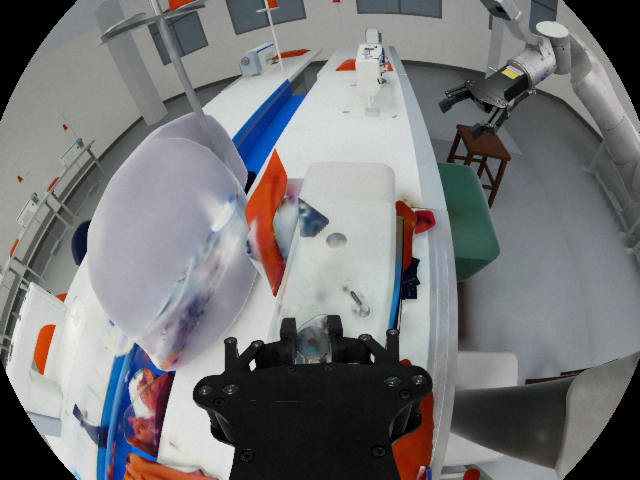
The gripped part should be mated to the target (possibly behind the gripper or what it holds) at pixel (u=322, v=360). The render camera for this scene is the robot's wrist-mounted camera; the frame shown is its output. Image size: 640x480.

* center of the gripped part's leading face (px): (313, 345)
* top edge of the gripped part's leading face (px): (313, 329)
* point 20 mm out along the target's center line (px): (318, 357)
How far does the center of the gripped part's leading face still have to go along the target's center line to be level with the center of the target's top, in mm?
Hard to tell from nearly end-on: probably 13 to 32 mm. A side view would settle it.
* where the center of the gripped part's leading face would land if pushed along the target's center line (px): (318, 350)
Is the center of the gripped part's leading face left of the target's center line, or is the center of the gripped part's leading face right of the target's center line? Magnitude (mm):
left, 3 mm
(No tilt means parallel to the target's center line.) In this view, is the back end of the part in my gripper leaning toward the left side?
No
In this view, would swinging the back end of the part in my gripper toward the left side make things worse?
No
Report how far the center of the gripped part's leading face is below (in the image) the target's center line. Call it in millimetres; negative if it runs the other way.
-8
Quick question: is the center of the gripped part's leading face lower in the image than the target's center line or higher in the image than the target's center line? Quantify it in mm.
higher, 8 mm
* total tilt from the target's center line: 8°
